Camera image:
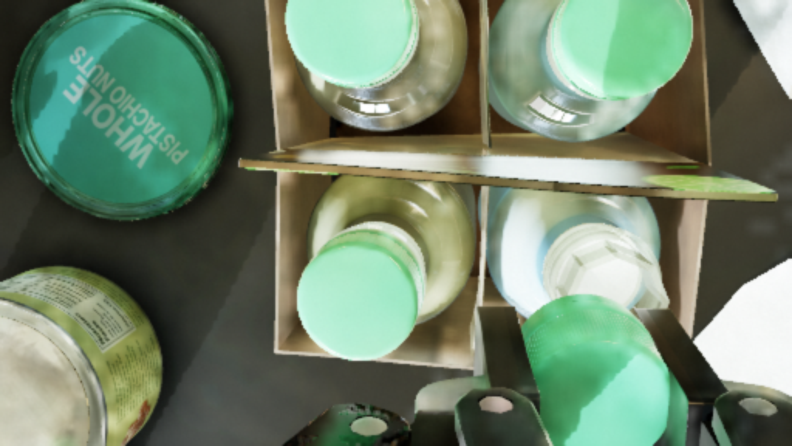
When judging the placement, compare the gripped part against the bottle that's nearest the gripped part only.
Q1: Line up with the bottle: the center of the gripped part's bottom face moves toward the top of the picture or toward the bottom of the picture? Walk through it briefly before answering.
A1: Leading end at (579, 355), bottle at (616, 302)
Gap along the axis ≈ 16.0 mm
Pushed straight on, it lands at (568, 332)
Its miss has a component of 31.7 px toward the bottom of the picture
Scale that way ≈ 4.81 px/mm
Offset = 31.7 / 4.81 = 6.6 mm
Final answer: Up
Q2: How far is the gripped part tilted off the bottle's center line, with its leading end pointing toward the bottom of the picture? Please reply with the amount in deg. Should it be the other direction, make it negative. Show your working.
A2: Leading end at (579, 355)
10 mm back along its center line: (589, 381)
If it were straight, that would be at (587, 372)
The difference has a component of 9.6 px toward the bottom of the picture
At about 5.54 px/mm, that's 9.6 / 5.54 = 1.7 mm
Its rear end leans asin(1.7 / 10) = 10° that way, so its leading end points toward the top of the picture
Final answer: -10
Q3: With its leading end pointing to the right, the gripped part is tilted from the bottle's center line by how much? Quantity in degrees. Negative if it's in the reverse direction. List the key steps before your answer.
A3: Leading end at (579, 355)
10 mm back along its center line: (589, 381)
If it were straight, that would be at (587, 372)
The difference has a component of 2.9 px to the right
At about 5.81 px/mm, that's 2.9 / 5.81 = 0.5 mm
Its rear end leans asin(0.5 / 10) = 3° that way, so its leading end points to the left
Final answer: -3
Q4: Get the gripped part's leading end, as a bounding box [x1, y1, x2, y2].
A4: [512, 293, 647, 415]
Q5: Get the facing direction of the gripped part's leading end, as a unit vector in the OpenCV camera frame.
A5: [0.02, -0.31, 0.95]
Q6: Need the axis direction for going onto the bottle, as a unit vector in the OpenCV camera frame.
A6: [0.07, -0.14, 0.99]
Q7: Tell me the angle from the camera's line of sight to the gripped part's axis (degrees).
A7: 29°
